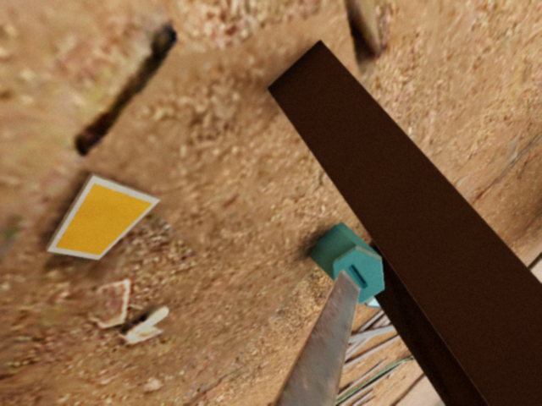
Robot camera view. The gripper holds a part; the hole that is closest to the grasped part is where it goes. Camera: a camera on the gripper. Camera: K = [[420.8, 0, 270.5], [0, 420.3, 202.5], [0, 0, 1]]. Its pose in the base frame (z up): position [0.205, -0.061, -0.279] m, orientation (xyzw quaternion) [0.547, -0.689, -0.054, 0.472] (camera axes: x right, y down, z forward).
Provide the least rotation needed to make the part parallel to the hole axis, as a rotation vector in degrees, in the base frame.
[1, -1, 0]

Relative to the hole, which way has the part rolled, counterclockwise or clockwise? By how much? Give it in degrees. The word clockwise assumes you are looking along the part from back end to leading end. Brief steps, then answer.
Across its leading end, its midline runs from (341, 270) to (359, 289)
Matched to the hole, that would run from (342, 269) to (357, 290)
So it's rolled about 7° counterclockwise
Final answer: Counterclockwise, 7 degrees

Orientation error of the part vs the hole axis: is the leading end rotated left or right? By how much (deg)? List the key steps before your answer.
Leading end at (350, 279)
50 mm back along its center line: (344, 296)
If it were straight, that would be at (345, 297)
The difference has a component of 0.7 px left
At about 1.65 px/mm, that's 0.7 / 1.65 = 0.4 mm
Its back end leans asin(0.4 / 50) = 0° that way
Final answer: 0 degrees

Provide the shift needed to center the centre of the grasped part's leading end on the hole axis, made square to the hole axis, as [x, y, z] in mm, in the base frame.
[-1.3, -1.8, 4.9]

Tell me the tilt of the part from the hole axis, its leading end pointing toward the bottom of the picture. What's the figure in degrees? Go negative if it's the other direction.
1

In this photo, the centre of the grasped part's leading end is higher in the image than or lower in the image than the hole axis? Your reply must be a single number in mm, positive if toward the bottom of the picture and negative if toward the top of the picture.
-3.0

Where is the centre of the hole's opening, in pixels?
(358, 276)

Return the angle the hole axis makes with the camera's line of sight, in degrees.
12 degrees

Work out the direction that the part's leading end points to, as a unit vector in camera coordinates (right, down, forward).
[0.25, -0.03, 0.97]

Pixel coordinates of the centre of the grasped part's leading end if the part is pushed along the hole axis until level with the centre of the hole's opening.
(352, 272)

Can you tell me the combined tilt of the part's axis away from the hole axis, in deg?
1 degree
